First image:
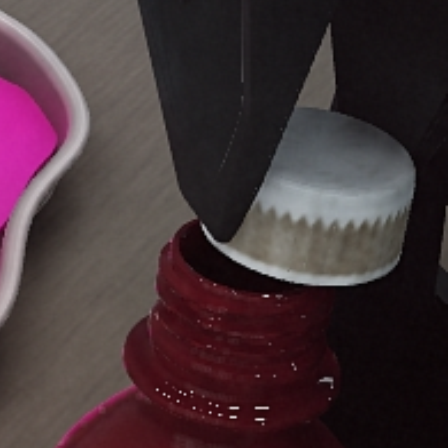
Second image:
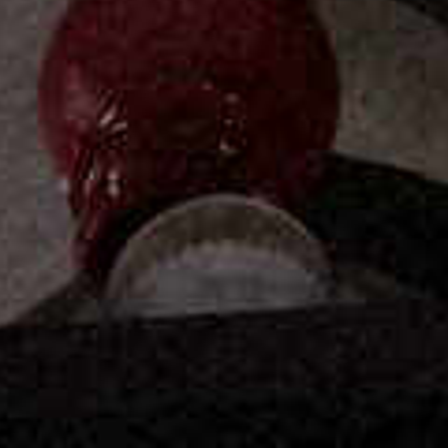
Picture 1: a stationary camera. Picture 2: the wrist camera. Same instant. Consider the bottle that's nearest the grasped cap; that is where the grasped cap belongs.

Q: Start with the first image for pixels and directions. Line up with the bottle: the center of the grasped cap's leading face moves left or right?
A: left
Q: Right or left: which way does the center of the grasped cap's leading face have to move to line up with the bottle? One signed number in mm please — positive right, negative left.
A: -6.8
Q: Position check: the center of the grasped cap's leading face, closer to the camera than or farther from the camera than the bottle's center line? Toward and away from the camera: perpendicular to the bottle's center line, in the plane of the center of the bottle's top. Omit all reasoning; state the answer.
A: farther
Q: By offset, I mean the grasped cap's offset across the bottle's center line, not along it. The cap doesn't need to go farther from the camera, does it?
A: No, it doesn't.
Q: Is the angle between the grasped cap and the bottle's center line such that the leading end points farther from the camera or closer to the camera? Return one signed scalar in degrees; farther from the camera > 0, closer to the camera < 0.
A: -3
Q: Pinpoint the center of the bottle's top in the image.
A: (250, 253)
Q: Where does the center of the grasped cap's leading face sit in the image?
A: (299, 236)
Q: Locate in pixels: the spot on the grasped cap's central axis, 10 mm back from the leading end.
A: (312, 178)
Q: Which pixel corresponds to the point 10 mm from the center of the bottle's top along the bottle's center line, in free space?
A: (260, 197)
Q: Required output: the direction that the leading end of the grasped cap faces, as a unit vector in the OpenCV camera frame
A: [-0.12, 0.88, 0.47]
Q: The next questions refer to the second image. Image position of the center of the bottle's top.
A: (170, 273)
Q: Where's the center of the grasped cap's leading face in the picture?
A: (220, 306)
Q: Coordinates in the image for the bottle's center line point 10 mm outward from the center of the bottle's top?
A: (165, 324)
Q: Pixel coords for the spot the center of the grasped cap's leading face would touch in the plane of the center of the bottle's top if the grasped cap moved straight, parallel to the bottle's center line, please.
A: (220, 291)
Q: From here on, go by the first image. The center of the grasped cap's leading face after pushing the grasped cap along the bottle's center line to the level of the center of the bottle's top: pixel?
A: (296, 253)
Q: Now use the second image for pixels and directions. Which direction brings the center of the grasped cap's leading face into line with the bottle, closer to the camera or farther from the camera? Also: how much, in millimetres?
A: 2.2 mm closer
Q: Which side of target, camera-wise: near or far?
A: Far.
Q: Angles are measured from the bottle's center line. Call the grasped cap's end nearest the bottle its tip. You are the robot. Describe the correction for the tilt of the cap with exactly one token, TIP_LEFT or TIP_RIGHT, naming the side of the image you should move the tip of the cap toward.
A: TIP_RIGHT
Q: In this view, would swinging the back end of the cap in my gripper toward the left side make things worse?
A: No
